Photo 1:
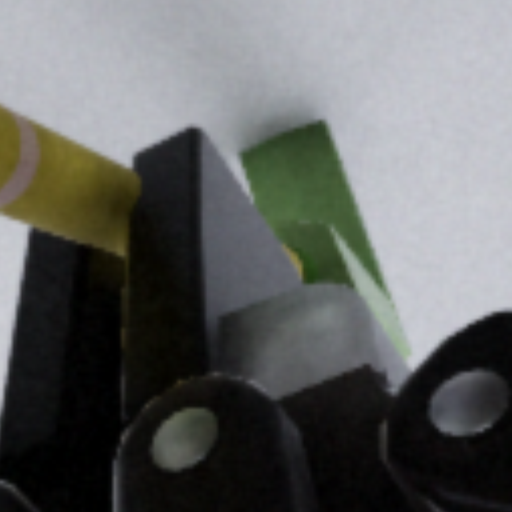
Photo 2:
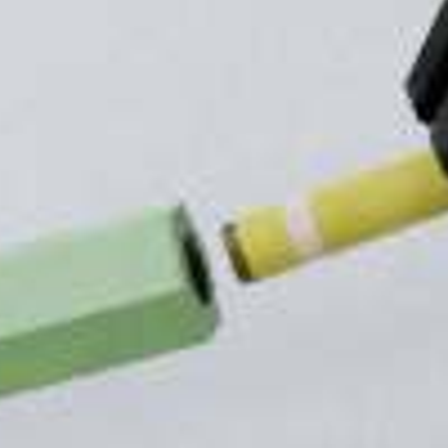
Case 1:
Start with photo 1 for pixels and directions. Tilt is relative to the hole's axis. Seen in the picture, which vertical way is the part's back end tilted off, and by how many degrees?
Down, 2°

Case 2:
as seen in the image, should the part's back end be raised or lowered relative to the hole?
it should be raised.

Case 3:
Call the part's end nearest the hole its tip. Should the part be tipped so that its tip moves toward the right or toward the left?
Its tip should move toward the left.

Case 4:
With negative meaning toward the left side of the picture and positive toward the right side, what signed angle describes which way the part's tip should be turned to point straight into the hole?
-7°

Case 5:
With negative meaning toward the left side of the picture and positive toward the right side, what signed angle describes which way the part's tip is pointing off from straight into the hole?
+7°
